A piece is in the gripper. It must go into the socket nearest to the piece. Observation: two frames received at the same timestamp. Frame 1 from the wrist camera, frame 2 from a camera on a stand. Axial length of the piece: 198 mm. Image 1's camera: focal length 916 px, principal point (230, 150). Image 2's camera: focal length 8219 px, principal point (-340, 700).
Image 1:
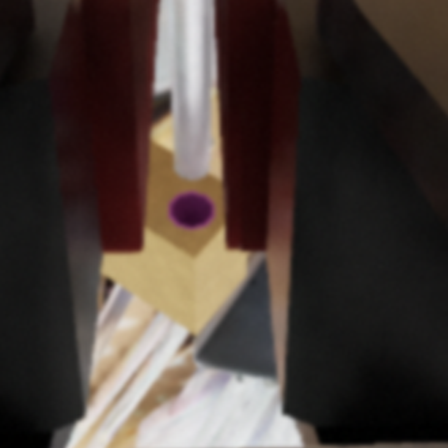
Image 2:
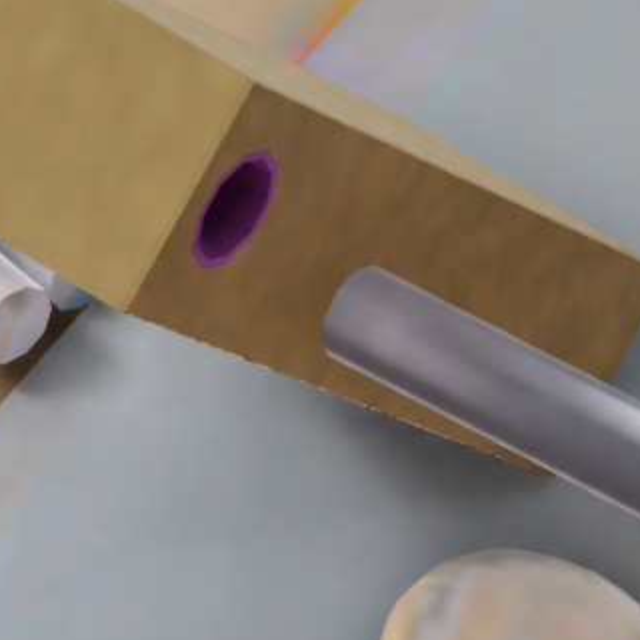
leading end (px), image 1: (192, 165)
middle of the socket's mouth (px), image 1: (191, 210)
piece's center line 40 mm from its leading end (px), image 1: (190, 14)
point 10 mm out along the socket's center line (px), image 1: (191, 178)
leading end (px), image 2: (350, 309)
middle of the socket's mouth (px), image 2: (235, 209)
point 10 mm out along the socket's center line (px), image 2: (346, 275)
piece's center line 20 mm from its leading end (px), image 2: (581, 428)
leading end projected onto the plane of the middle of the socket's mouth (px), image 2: (228, 237)
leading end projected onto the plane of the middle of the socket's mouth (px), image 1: (192, 200)
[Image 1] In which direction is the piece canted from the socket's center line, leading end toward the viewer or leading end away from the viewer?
away
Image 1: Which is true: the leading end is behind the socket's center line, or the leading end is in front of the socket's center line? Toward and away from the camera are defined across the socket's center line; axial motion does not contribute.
behind
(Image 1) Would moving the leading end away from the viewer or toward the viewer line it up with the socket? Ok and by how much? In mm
toward, 2 mm
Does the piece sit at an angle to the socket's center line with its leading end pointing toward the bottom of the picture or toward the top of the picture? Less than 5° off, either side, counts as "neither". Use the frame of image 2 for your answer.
neither
